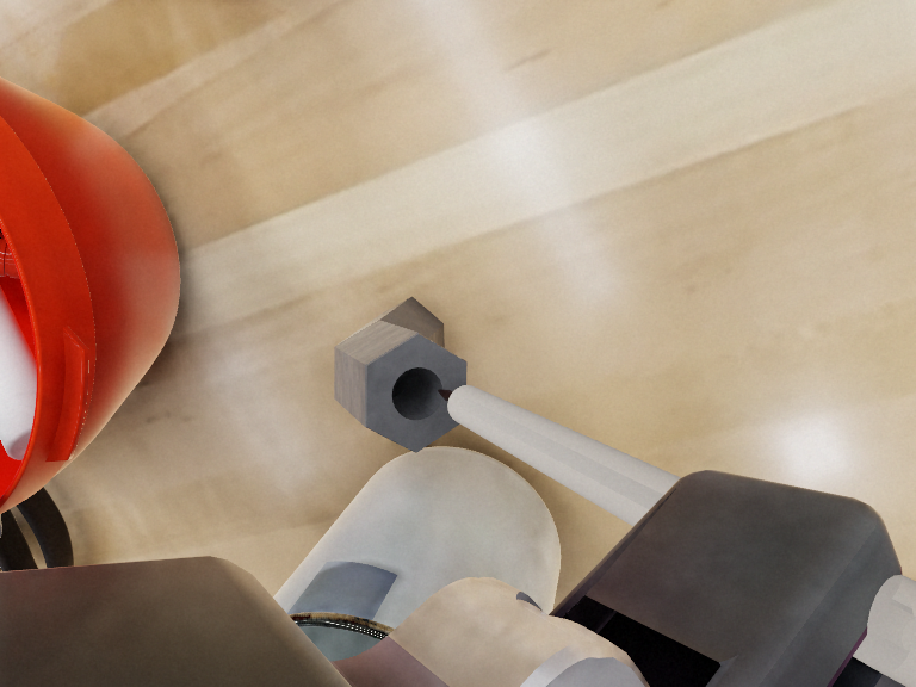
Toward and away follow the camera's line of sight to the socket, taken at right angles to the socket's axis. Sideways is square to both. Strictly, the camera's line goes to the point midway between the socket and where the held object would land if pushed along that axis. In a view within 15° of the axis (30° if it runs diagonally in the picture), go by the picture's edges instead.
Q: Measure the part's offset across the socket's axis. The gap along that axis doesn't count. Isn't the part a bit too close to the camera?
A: No
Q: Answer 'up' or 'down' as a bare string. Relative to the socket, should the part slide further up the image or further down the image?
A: down
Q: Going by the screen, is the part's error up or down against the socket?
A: The error is up on the screen.
